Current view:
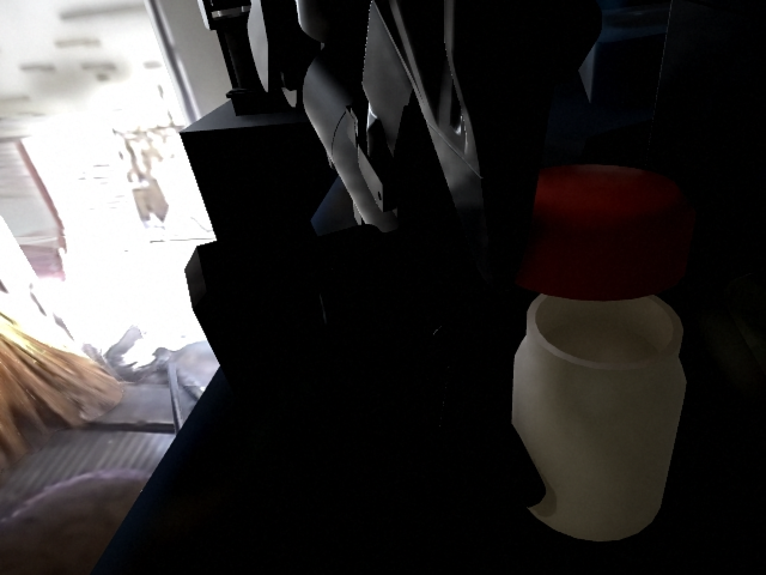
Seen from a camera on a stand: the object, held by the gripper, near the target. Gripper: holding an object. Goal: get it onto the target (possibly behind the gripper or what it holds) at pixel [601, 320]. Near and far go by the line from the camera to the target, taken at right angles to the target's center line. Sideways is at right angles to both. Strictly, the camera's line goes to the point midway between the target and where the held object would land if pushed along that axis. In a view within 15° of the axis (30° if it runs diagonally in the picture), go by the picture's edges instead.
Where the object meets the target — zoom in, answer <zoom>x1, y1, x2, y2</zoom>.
<zoom>380, 50, 730, 400</zoom>
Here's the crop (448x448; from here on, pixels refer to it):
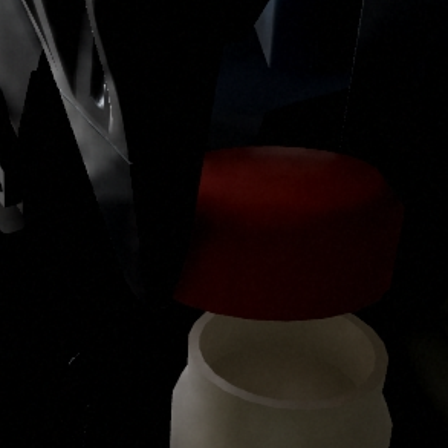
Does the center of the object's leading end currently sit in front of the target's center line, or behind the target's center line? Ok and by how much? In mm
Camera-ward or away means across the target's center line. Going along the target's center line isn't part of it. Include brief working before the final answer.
Bottom at (259, 264), target at (283, 345)
Gap along the axis ≈ 13.8 mm
Pushed straight on, it lands at (254, 326)
Its miss has a component of 16.1 px away from the viewer
Scale that way ≈ 3.16 px/mm
Offset = 16.1 / 3.16 = 5.1 mm
Answer: Behind, 5.1 mm
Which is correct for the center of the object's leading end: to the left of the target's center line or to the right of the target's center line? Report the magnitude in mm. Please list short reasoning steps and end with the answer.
Bottom at (259, 264), target at (283, 345)
Gap along the axis ≈ 13.8 mm
Pushed straight on, it lands at (254, 326)
Its miss has a component of 30.7 px to the left
Scale that way ≈ 5.72 px/mm
Offset = 30.7 / 5.72 = 5.4 mm
Answer: Left, 5.4 mm
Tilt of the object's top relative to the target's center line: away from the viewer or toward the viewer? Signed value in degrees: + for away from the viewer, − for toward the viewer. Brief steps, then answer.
Bottom at (259, 264)
10 mm back along its center line: (264, 212)
If it were straight, that would be at (264, 214)
The difference has a component of 3.0 px away from the viewer
At about 2.64 px/mm, that's 3.0 / 2.64 = 1.1 mm
Its top leans asin(1.1 / 10) = 6° that way, so its bottom points toward the viewer
Answer: 6
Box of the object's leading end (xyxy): [141, 222, 391, 321]
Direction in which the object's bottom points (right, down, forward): [0.09, 0.88, 0.46]
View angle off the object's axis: 66°
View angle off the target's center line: 53°
